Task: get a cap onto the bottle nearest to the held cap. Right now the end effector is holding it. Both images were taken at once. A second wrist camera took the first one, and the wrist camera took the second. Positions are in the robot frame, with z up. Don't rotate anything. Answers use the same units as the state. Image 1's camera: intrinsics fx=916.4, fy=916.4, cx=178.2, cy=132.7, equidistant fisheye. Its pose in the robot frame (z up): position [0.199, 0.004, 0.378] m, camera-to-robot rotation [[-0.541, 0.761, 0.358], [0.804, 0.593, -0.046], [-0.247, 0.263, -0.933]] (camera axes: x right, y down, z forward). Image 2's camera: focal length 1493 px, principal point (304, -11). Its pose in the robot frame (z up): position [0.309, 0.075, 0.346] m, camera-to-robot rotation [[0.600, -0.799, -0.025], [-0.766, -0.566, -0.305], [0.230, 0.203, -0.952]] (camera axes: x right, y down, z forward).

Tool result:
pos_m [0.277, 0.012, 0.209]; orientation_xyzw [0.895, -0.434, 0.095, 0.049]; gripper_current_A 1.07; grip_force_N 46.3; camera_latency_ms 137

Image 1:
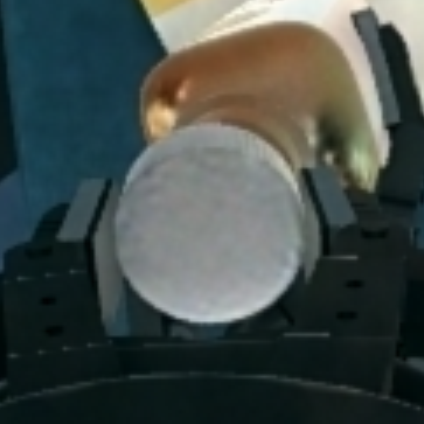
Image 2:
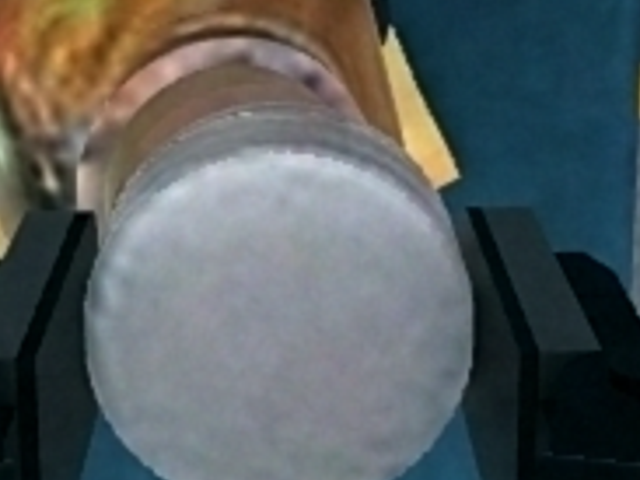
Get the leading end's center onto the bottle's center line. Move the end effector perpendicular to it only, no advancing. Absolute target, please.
[0.277, 0.012, 0.209]
